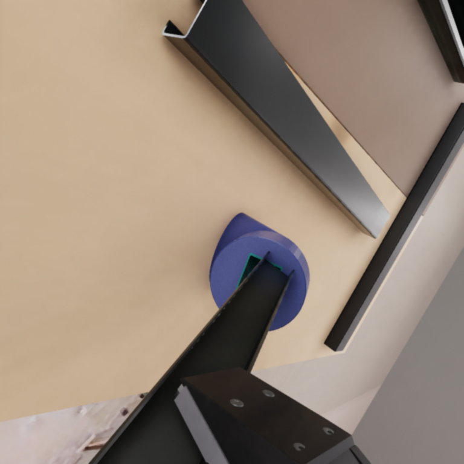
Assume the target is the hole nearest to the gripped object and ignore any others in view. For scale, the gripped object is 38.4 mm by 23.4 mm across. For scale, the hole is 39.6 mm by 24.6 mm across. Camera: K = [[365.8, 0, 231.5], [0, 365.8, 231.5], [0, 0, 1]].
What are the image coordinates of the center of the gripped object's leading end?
(266, 279)
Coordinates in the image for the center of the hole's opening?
(256, 285)
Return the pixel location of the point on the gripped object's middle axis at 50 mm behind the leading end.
(251, 303)
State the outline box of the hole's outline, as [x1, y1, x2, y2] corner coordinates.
[232, 254, 281, 314]
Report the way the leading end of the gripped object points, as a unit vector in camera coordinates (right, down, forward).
[0.28, -0.17, 0.95]
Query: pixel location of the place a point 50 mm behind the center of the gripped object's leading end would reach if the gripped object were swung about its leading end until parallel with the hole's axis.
(250, 302)
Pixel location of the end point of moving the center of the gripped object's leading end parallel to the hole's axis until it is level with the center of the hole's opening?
(267, 279)
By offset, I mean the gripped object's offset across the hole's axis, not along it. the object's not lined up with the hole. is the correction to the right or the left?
to the left
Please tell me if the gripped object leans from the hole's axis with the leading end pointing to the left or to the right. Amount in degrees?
Left, 1 degree
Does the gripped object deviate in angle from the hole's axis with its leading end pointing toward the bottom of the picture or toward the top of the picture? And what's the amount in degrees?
0 degrees
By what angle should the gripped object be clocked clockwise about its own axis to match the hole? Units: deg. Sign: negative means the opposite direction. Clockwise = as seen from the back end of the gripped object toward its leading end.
-14
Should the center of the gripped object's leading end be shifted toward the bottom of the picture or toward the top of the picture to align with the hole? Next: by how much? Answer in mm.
Down, 5.0 mm
